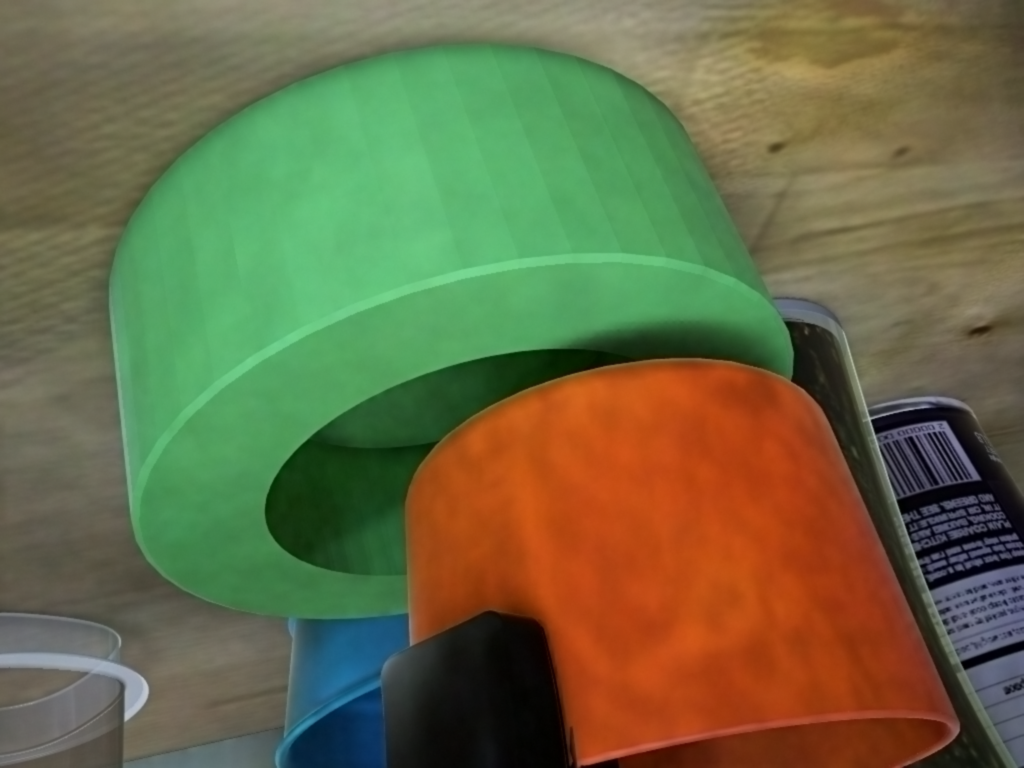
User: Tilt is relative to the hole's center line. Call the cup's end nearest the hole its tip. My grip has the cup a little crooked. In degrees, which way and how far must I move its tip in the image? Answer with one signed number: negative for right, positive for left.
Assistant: 7°
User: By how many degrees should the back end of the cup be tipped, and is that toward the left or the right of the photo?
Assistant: 7°, toward the right.
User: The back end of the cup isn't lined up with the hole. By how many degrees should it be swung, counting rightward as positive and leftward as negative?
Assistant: +7°
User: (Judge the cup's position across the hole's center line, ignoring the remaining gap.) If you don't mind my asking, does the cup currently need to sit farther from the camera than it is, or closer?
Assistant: farther
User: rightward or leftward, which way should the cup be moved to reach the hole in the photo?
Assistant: leftward
